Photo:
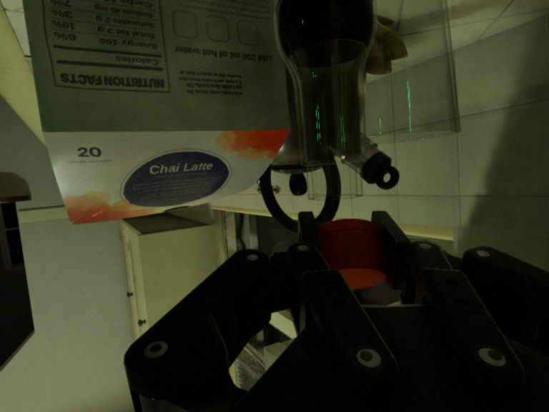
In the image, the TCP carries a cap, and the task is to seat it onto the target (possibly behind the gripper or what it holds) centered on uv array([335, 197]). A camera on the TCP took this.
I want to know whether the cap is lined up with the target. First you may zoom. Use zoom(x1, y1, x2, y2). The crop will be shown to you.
zoom(270, 170, 410, 310)
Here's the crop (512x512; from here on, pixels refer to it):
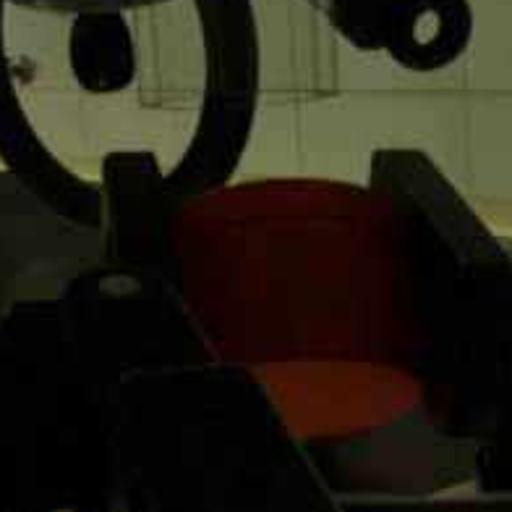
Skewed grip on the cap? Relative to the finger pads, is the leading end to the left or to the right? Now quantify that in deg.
0.0 deg
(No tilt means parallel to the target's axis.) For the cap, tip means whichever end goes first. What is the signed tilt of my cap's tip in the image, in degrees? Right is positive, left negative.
-2.9°
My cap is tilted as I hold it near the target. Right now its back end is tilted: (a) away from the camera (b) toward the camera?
b
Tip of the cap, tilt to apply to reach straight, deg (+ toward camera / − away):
35.5°
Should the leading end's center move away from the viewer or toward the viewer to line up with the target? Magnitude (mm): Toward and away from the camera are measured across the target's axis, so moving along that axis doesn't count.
Can't tell exactly from this view: somewhere between 2.0 mm toward and 18.0 mm away. A closer look or another angle would help.
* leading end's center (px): (273, 233)
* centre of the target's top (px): (237, 99)
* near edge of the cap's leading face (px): (266, 176)
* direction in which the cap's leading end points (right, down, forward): [-0.01, -0.86, 0.51]
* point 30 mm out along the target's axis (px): (251, 322)
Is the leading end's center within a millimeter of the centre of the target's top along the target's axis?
no
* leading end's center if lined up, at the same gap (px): (245, 228)
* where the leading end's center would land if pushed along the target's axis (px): (265, 100)
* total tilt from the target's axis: 35.6 deg
